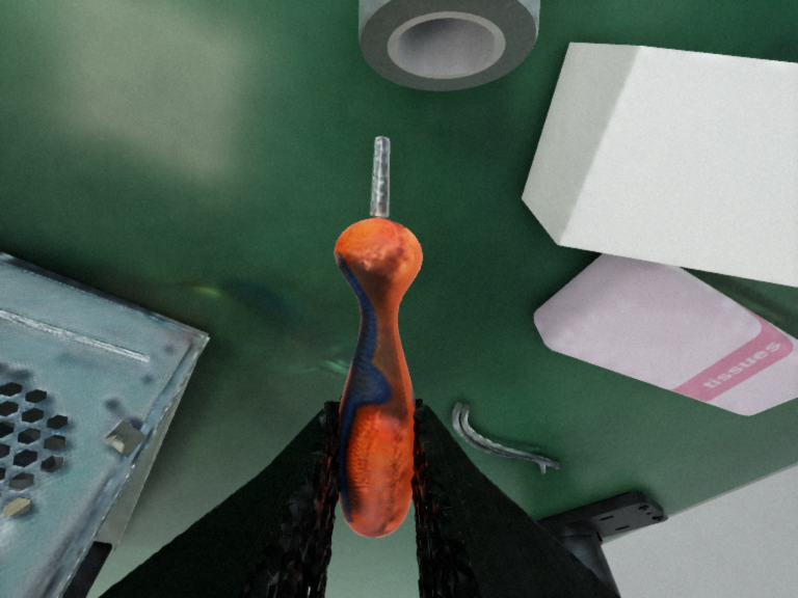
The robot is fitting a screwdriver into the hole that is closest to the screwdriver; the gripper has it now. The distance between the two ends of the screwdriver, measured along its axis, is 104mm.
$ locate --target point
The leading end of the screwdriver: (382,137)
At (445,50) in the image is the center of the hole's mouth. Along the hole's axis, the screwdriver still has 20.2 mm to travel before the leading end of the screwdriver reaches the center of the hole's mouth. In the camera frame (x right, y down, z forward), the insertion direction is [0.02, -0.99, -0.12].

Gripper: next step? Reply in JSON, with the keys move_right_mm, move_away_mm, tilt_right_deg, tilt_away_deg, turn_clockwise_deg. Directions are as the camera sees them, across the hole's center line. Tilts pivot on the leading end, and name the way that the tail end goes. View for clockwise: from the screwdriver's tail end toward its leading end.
{"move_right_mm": 12.9, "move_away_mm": 6.2, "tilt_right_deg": 1, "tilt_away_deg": -10, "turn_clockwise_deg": 0}
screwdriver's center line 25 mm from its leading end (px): (380,256)
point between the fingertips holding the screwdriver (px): (377,419)
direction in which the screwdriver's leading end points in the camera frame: [0.04, -0.96, -0.29]
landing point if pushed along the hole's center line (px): (384,31)
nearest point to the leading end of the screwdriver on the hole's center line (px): (441,147)
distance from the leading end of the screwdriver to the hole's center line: 14.3 mm
